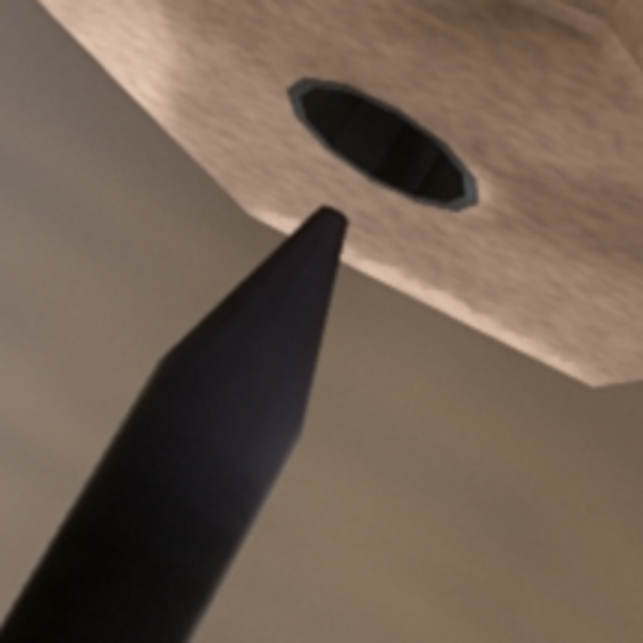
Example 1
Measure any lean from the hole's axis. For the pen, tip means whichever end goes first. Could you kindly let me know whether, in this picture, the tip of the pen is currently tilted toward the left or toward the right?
The tip is tilted toward the left.

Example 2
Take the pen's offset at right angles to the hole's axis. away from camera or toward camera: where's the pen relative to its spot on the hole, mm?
toward camera, 2.5 mm

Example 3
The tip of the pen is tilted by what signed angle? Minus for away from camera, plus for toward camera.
-8°
